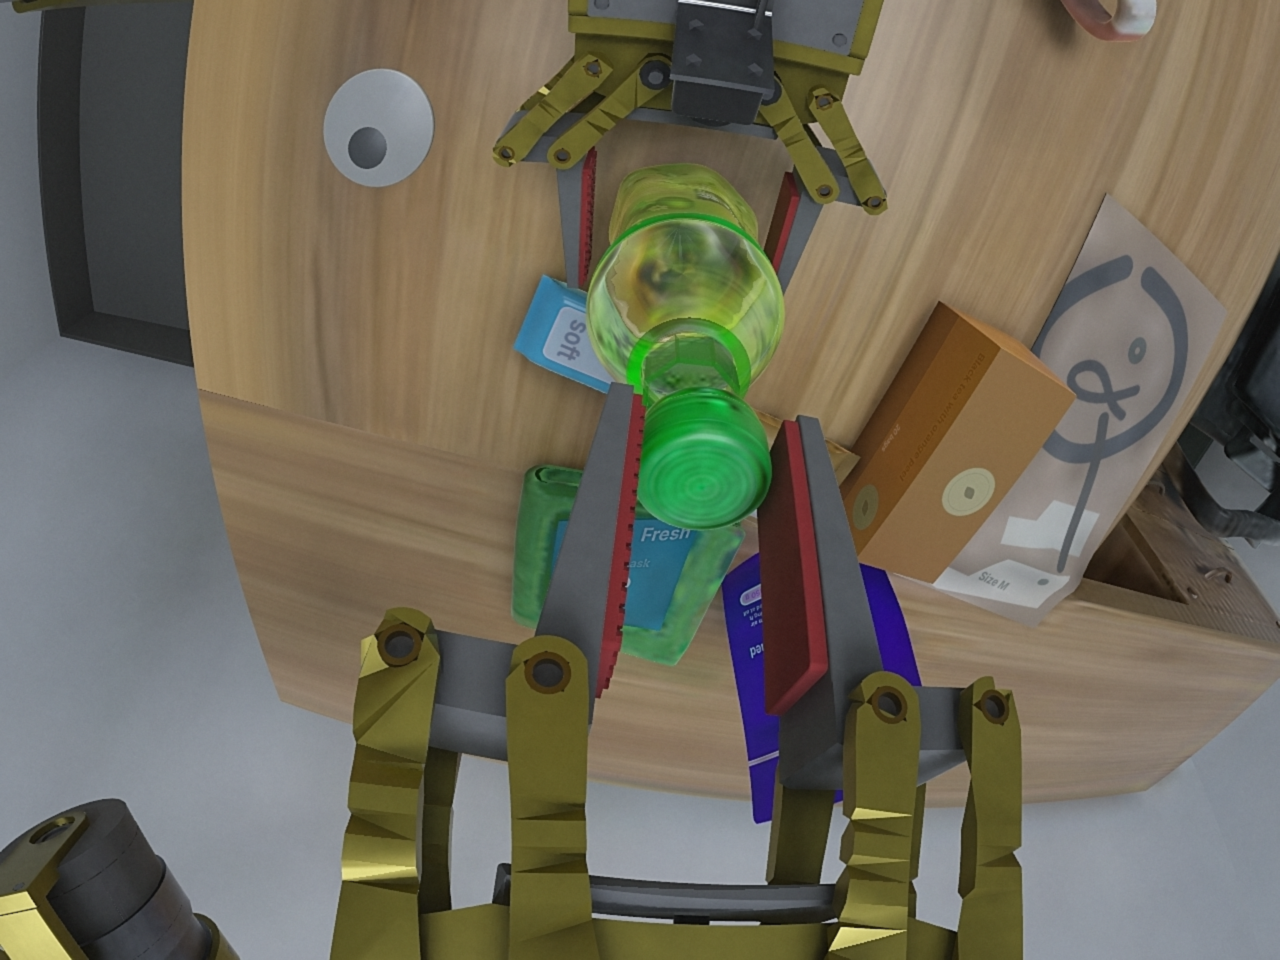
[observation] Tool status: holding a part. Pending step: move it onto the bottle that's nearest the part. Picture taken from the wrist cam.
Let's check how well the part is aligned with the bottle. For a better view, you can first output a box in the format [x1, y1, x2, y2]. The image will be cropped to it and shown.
[570, 300, 810, 540]
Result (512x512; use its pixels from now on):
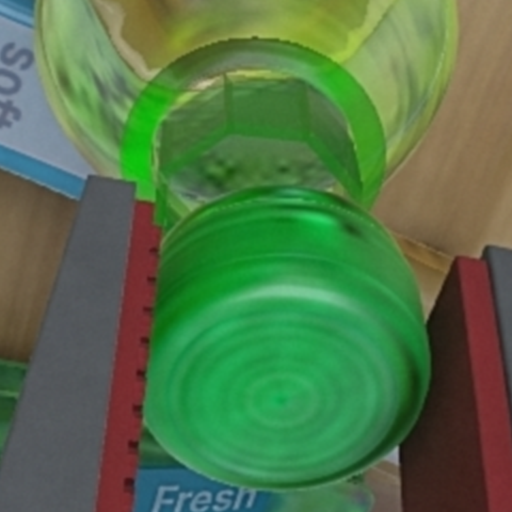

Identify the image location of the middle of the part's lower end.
(278,292)

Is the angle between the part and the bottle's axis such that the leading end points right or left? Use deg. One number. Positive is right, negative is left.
1

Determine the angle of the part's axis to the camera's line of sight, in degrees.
38°

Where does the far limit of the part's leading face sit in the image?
(283,389)

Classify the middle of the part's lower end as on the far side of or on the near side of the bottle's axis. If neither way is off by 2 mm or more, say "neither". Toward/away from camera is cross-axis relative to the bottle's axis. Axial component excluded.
far side

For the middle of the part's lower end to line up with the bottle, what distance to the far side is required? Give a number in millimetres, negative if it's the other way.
-4

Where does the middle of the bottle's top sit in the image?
(256,218)

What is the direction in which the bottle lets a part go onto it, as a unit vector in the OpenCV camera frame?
[0.04, -0.60, 0.80]

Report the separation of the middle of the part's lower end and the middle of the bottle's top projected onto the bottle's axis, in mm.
10 mm

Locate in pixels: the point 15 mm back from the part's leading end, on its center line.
(281,385)

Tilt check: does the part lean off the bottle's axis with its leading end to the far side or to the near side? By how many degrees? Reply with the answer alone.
near side, 5°

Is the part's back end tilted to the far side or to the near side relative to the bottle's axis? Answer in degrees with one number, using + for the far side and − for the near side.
5

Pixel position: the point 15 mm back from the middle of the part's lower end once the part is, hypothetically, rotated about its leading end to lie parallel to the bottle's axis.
(283,375)

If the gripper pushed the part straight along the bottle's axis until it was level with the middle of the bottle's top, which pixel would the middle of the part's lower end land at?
(274,245)

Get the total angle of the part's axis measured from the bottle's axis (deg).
5°
